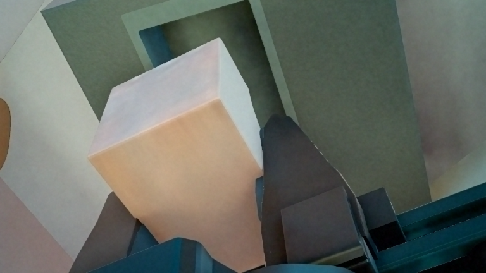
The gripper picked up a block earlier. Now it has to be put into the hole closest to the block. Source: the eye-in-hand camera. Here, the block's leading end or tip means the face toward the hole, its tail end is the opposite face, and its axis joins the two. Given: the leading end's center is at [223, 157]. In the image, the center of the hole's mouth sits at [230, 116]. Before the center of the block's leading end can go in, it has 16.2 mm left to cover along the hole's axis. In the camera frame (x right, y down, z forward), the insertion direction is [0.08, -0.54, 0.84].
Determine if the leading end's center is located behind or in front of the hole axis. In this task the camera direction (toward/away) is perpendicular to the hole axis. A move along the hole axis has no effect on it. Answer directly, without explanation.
Behind

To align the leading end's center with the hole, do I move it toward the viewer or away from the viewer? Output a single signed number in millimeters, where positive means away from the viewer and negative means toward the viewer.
-2.7

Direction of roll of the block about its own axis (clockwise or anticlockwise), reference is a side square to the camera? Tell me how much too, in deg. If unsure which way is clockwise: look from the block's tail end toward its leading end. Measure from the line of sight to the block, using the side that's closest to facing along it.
Anticlockwise, 27 degrees

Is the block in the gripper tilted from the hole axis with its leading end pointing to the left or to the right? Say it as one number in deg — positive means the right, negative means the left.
-6

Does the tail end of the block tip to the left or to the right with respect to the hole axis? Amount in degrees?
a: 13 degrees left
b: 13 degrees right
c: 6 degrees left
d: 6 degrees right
d

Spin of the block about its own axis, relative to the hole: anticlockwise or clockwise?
Anticlockwise

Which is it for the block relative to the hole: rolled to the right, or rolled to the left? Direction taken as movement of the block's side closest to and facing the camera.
Left

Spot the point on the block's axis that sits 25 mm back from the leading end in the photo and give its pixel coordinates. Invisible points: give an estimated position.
[224, 221]

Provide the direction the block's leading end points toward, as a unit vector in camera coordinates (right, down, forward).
[-0.04, -0.54, 0.84]

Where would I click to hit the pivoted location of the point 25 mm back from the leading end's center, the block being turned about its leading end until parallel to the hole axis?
[211, 222]

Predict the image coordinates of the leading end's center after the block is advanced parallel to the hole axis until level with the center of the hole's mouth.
[229, 124]
